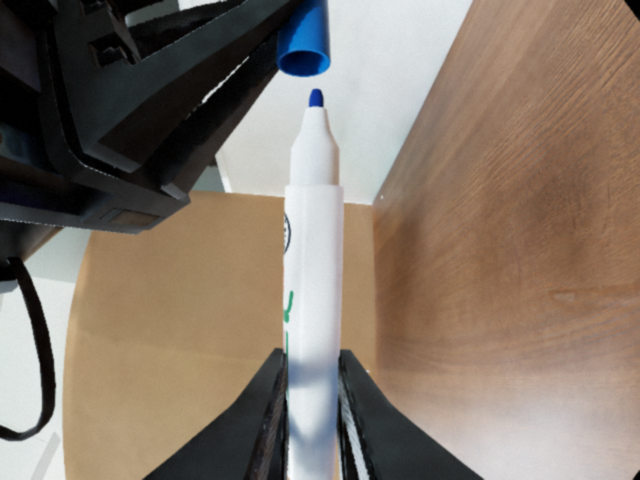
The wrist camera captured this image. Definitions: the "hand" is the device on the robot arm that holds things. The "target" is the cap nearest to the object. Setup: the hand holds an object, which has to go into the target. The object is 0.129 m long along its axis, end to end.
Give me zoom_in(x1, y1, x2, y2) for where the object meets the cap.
zoom_in(220, 20, 400, 200)
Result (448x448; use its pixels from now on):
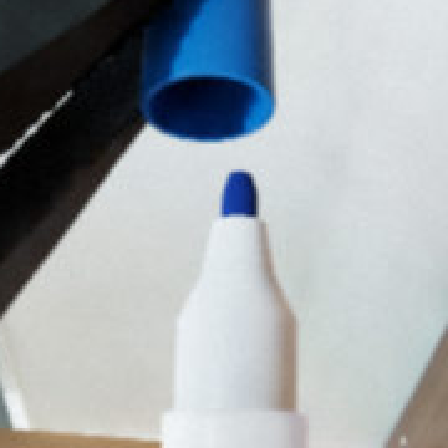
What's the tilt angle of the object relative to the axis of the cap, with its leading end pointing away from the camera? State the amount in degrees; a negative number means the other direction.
-7
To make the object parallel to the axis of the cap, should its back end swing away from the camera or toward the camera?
Toward
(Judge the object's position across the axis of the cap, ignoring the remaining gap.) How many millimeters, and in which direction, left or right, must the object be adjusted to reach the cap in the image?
4 mm, left
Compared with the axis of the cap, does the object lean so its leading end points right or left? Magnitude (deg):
Right, 1 degree
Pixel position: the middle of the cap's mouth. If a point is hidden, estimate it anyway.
(207, 109)
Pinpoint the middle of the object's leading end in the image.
(240, 169)
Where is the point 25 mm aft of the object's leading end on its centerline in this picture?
(235, 391)
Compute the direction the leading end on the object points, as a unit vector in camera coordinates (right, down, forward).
[0.02, -1.00, -0.08]
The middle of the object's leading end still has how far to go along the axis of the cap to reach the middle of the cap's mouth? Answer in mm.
8 mm
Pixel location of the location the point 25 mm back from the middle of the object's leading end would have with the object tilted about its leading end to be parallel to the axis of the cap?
(241, 385)
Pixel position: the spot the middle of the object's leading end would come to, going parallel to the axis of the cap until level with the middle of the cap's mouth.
(240, 110)
